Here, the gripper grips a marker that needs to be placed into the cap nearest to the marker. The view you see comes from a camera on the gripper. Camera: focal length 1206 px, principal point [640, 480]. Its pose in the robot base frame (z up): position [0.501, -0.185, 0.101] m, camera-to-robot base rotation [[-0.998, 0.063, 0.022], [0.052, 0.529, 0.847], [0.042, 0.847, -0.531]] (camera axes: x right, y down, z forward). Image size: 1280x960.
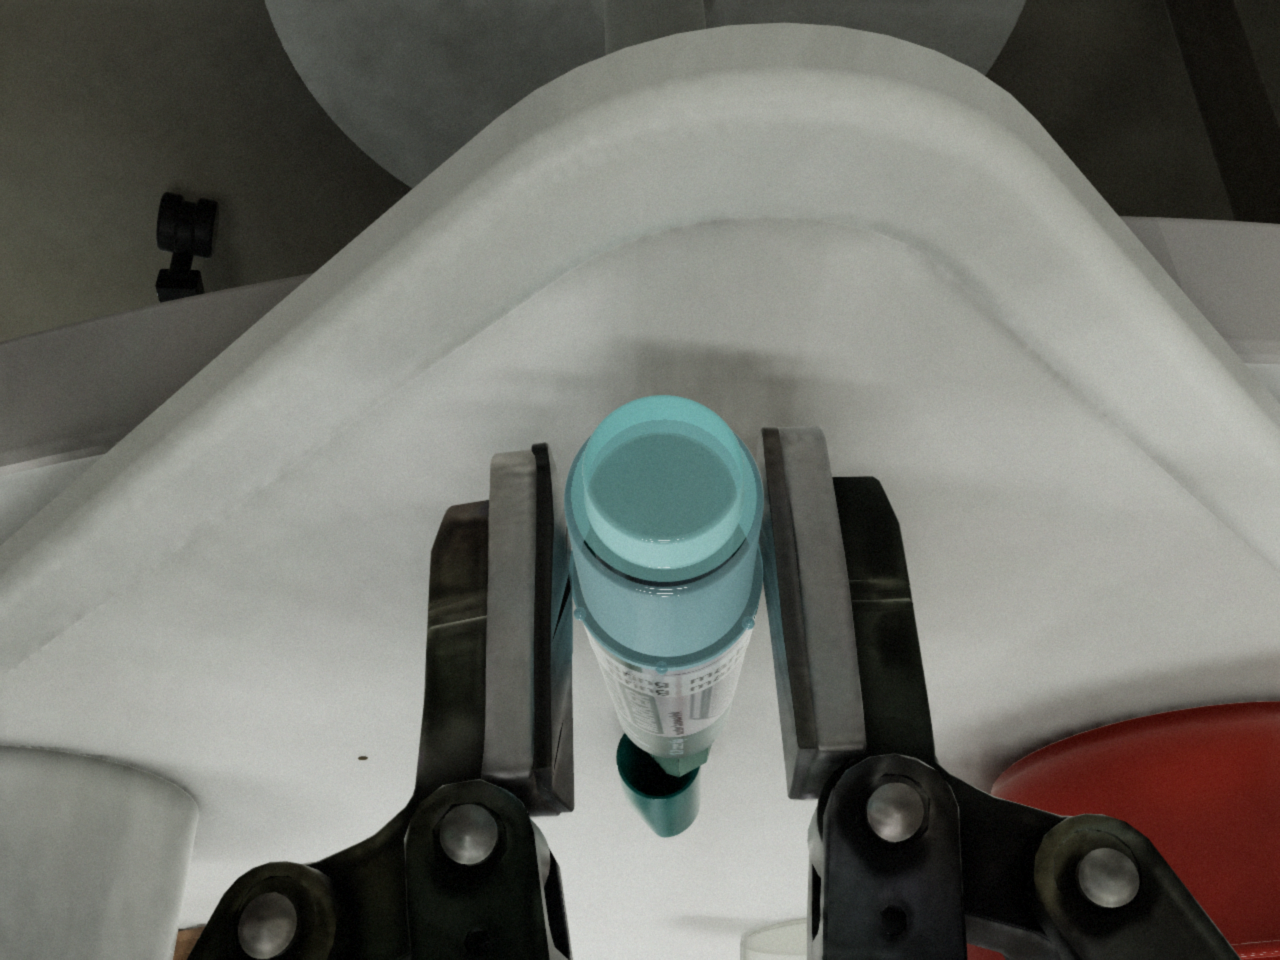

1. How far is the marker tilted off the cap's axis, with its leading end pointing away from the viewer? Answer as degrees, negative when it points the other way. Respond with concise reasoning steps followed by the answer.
If it were straight, the marker would be seen about 20° from end-on
It's seen about 11° from end-on
Its rear end leans 20 - 11 = 9° toward the viewer, so its leading end points away from the viewer
Answer: 9
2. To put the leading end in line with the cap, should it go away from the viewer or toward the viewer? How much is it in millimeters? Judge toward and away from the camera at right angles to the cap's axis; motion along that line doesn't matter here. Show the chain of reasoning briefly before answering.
Leading end at [674, 736], cap at [659, 756]
Gap along the axis ≈ 20.3 mm
Pushed straight in, it lands at [676, 769]
Its miss has a component of 14.5 px toward the viewer
Scale that way ≈ 4.65 px/mm
Offset = 14.5 / 4.65 = 3.1 mm
Answer: 3.1 mm away
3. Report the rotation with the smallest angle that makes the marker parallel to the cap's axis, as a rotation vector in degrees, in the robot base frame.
[9, 0, 0]
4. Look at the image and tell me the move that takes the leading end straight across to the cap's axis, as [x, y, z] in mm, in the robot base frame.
[3.5, 0.0, -3.1]
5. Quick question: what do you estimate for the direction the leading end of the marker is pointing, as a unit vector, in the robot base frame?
[0.01, 0.99, -0.15]
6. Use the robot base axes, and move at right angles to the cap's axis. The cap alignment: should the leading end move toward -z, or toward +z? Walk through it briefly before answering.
Move to the right ≈ -3.5 mm, along [-1.00, 0.01, -0.01]
Move away from the viewer ≈ 3.1 mm, along [0.01, 0.00, -1.00]
z: -3.5 × -0.01 + 3.1 × -1.0 = -3.1 mm
Answer: -z
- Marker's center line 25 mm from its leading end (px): [673, 708]
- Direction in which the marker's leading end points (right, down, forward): [0.04, 0.39, 0.92]
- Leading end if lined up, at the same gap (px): [656, 722]
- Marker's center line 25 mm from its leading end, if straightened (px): [672, 687]
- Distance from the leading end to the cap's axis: 4.7 mm
